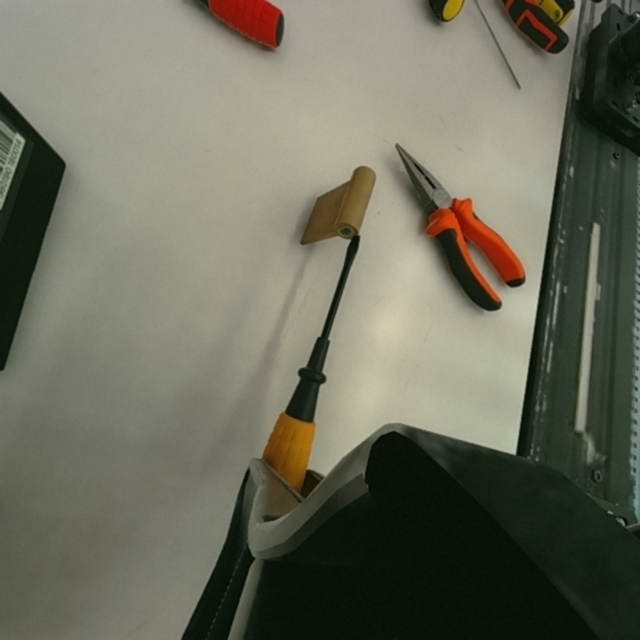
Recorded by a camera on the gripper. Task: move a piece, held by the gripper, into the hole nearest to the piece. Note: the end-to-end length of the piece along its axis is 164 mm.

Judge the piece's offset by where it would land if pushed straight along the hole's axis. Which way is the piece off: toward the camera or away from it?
Toward the camera, 1.7 mm.

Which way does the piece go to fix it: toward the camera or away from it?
Away from the camera, 1.7 mm.

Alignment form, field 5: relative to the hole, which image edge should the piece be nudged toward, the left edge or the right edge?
Left edge

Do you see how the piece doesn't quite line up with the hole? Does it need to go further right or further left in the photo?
It needs to go further left.

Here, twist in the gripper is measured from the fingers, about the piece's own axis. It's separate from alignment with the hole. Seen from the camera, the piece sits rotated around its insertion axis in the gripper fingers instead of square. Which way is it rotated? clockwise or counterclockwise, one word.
clockwise

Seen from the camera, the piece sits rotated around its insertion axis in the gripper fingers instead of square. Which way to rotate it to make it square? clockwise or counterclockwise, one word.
counterclockwise

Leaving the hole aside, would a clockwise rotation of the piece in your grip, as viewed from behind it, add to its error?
Yes
